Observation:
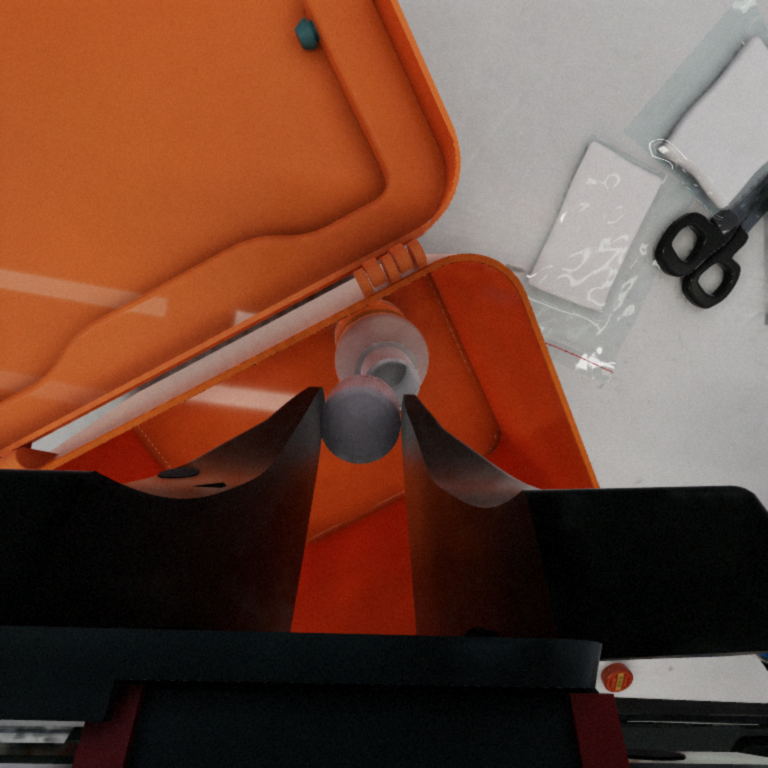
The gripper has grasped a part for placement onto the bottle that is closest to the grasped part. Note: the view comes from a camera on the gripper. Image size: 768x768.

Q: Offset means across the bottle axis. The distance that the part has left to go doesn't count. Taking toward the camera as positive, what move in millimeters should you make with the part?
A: 3.0 mm
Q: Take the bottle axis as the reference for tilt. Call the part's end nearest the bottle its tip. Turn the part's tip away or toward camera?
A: toward
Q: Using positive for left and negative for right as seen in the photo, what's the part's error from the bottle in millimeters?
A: +13.7 mm
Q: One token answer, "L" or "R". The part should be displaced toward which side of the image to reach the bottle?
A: R
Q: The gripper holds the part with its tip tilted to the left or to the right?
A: The tip is tilted to the right.
